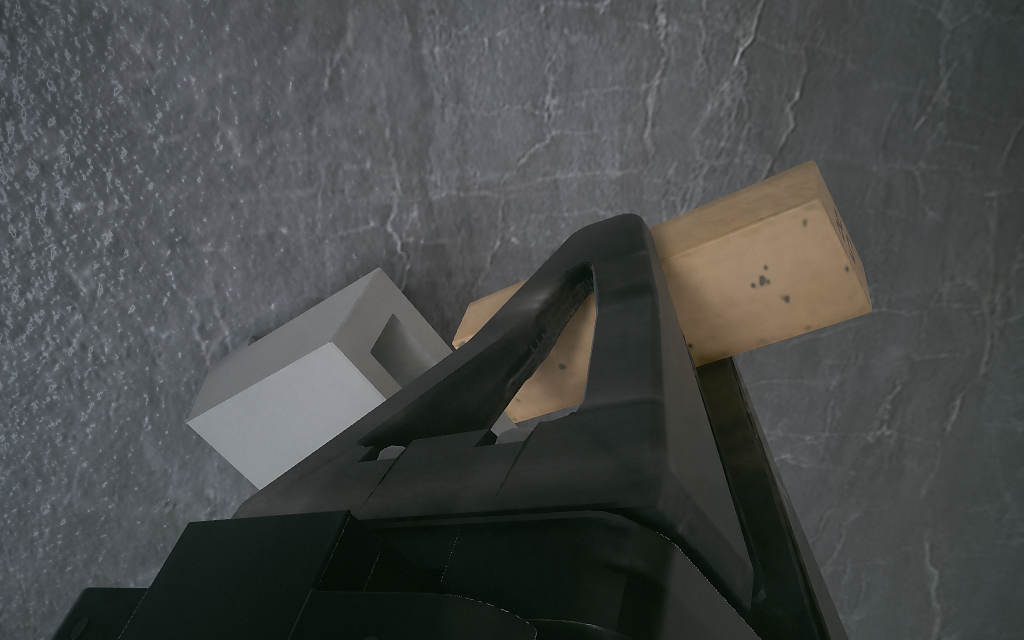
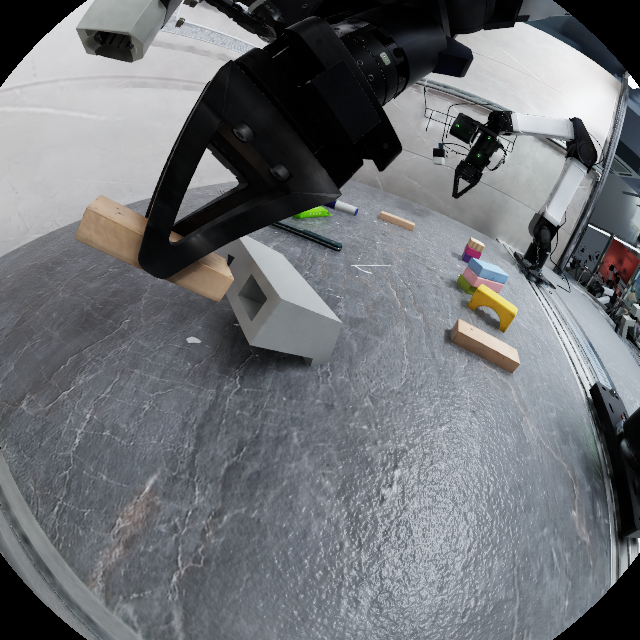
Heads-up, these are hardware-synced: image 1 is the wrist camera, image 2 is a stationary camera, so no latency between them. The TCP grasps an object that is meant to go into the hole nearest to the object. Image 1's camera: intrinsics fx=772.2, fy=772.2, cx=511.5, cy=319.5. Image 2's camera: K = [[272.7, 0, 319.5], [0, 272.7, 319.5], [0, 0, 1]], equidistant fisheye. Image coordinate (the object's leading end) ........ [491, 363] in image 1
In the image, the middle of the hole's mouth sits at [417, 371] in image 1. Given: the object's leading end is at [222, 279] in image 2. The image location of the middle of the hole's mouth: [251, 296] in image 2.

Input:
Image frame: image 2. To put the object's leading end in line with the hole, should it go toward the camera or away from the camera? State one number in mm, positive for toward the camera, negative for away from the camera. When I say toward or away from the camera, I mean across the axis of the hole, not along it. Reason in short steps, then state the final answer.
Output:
Image 2: leading end at [222, 279], hole at [251, 296]
Image 1: leading end at [491, 363], hole at [417, 371]
Let g be the gap along the axis, d the offset away from image 2's camera, and s the offset downward in image 2
s ≈ -2.9 mm
In image 2 it looks 17.3 mm out along the axis: 0.84 g + 0.54 d + 0.01 s = 17.3
In image 1 it looks 5.5 mm across the axis (down is positive): 0.66 d - 0.75 s = 5.5
Solving: g = 17.4 mm, d = 5.0 mm
=> 5.0
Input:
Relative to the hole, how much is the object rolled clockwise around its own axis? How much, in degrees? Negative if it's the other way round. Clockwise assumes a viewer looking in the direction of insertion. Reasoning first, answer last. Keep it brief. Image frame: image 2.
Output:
Across its leading end, its midline runs from [215, 290] to [229, 268]
Matched to the hole, that would run from [214, 290] to [229, 268]
So it's rolled about 1° counterclockwise
=> -1
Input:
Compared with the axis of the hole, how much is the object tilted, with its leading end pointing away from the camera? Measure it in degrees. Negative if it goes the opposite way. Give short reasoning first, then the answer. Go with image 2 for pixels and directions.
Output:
If it were straight, the object would be seen about 64° from end-on
It's seen about 66° from end-on
Its back end leans 66 - 64 = 2° away from the camera, so its leading end points toward the camera
=> -2
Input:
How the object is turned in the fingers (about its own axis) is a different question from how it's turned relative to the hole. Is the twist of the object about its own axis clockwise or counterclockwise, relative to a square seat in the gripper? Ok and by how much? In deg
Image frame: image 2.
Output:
clockwise, 8°
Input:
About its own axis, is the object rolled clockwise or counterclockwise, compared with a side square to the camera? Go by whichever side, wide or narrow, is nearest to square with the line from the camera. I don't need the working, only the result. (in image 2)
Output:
clockwise
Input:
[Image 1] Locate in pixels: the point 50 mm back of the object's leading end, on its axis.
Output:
[705, 285]
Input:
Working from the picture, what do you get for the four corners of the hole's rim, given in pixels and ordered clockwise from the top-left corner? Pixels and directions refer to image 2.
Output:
[251, 273], [267, 298], [251, 322], [237, 294]
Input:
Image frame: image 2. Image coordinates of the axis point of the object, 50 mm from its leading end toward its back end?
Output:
[134, 237]
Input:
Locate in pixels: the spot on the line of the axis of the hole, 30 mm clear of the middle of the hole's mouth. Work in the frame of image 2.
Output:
[202, 278]
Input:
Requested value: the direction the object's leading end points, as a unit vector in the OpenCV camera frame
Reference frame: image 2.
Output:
[0.62, 0.31, 0.72]
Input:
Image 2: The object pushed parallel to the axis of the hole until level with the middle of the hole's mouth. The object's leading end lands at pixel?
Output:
[248, 289]
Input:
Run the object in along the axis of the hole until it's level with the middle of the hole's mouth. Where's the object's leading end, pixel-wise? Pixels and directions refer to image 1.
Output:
[432, 391]
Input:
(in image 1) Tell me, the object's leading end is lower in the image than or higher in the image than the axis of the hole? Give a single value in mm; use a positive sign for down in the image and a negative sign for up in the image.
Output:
5.5
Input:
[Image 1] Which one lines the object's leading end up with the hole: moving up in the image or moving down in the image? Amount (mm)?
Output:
up, 5.5 mm
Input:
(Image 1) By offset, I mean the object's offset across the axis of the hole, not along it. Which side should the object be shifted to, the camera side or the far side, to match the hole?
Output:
The camera side, 1.9 mm.
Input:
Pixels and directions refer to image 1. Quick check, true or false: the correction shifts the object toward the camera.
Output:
True
